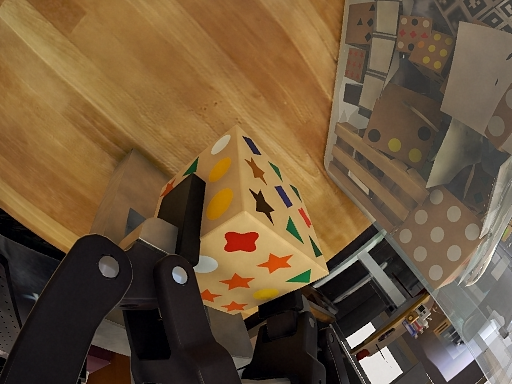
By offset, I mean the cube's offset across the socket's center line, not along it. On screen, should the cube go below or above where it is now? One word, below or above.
above
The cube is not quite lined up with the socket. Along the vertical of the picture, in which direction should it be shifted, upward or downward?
Upward
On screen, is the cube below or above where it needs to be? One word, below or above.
below
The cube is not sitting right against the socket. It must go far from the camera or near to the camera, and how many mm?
Far from the camera, by 3 mm.
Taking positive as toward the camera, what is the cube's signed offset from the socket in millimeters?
+3 mm
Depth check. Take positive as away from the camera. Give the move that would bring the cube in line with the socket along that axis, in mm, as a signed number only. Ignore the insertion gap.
+3
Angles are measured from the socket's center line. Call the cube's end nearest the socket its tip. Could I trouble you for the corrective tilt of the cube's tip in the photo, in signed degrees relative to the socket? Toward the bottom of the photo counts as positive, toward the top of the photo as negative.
+4°
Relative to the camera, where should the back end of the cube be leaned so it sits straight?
Away from the camera
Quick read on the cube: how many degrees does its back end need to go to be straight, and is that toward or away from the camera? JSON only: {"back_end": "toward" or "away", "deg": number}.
{"back_end": "away", "deg": 14}
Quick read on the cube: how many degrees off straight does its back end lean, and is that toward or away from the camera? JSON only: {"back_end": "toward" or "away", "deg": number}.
{"back_end": "toward", "deg": 14}
